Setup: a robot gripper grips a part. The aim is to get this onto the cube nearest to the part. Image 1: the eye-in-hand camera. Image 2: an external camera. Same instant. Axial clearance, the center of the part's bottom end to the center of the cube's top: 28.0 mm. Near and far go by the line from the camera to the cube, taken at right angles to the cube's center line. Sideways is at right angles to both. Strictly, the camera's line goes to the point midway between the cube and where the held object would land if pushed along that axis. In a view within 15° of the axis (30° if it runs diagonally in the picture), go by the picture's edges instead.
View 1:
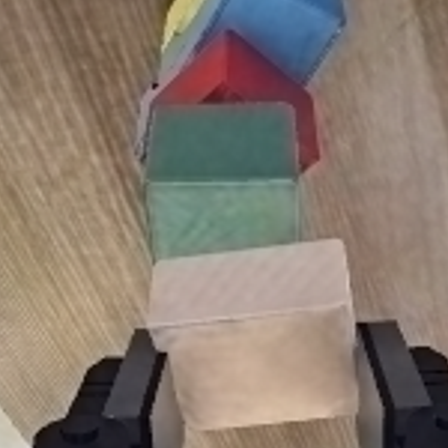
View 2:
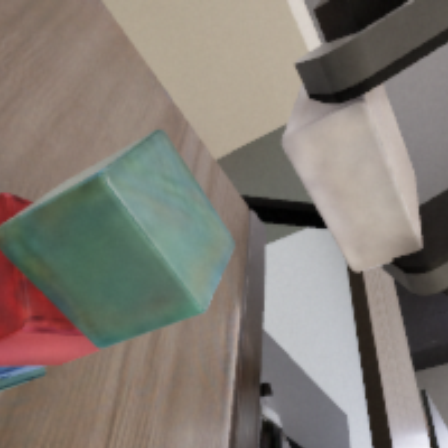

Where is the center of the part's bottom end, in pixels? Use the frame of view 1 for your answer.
(260, 305)
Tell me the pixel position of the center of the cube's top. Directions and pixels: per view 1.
(224, 241)
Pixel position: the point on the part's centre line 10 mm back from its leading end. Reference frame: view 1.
(261, 351)
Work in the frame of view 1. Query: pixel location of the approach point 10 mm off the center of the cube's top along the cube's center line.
(224, 274)
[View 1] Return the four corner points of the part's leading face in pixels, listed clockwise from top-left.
(151, 258), (342, 234), (359, 347), (190, 366)
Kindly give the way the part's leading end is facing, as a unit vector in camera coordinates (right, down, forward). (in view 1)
[-0.06, -0.66, 0.75]
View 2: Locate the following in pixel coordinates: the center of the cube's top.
(185, 216)
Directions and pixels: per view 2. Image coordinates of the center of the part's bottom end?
(326, 176)
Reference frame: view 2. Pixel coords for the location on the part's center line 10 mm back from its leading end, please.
(372, 157)
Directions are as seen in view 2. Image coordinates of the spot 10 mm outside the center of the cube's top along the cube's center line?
(226, 196)
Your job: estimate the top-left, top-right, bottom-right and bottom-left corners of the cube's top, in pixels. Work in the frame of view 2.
(98, 172), (164, 124), (239, 243), (207, 315)
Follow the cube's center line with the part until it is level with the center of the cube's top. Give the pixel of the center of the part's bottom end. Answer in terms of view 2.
(213, 227)
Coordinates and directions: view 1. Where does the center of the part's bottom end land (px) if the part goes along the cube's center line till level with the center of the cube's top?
(258, 207)
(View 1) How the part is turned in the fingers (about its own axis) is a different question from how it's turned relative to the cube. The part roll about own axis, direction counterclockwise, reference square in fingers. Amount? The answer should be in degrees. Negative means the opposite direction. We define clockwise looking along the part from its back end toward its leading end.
8
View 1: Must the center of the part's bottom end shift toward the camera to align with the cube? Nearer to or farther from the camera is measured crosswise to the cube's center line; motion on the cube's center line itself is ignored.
No
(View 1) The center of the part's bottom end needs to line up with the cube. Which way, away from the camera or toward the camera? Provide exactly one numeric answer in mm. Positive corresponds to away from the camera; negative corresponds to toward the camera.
8.4
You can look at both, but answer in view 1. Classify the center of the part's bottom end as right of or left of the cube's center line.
Right
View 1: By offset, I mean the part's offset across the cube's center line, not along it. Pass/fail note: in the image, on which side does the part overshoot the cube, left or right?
Right
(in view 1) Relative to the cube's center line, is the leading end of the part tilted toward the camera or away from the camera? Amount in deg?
Toward, 6 degrees
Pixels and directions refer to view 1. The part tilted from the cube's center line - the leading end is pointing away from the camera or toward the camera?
Toward
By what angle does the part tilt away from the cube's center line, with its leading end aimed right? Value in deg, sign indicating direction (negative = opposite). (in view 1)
0
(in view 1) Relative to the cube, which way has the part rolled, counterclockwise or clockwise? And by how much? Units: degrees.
Counterclockwise, 8 degrees
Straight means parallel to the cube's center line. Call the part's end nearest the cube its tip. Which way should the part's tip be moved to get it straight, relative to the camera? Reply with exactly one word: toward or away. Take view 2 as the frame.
toward
